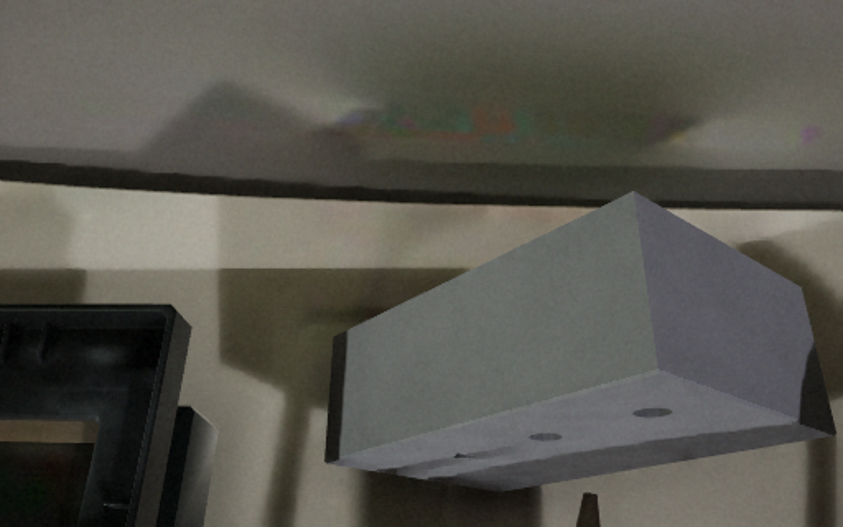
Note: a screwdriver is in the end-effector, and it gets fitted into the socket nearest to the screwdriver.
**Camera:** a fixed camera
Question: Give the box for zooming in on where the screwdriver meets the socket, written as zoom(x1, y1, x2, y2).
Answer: zoom(500, 327, 700, 527)
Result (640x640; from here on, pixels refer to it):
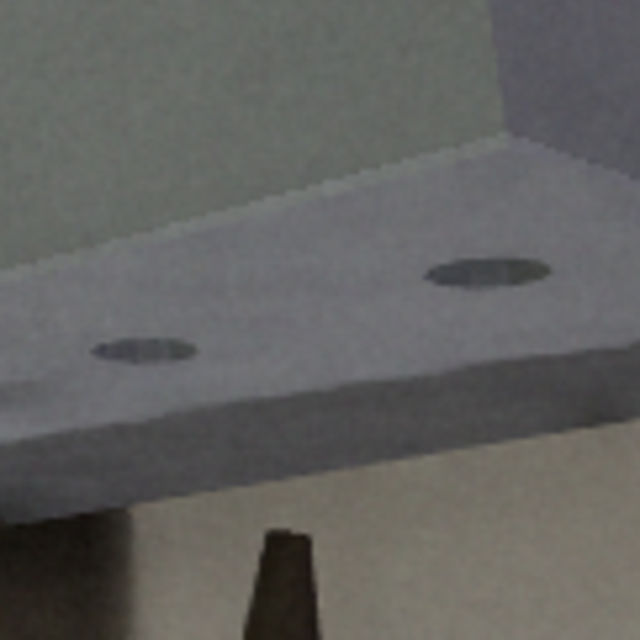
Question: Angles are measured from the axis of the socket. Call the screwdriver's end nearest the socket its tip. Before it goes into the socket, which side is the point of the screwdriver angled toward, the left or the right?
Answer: It's angled toward the right.
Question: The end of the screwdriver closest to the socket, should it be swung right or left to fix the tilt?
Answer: It should be swung left.
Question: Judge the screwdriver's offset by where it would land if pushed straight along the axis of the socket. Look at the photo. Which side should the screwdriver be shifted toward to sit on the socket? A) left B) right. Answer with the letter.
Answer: A
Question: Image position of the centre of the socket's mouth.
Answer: (146,351)
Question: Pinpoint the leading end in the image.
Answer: (288,533)
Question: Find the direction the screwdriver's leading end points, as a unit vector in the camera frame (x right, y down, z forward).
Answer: [0.16, -0.92, 0.37]
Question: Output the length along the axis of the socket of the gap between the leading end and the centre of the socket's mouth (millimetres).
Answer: 10.8
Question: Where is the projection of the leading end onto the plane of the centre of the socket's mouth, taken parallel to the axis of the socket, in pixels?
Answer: (271,341)
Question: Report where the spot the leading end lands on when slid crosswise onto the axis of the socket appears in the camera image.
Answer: (157,539)
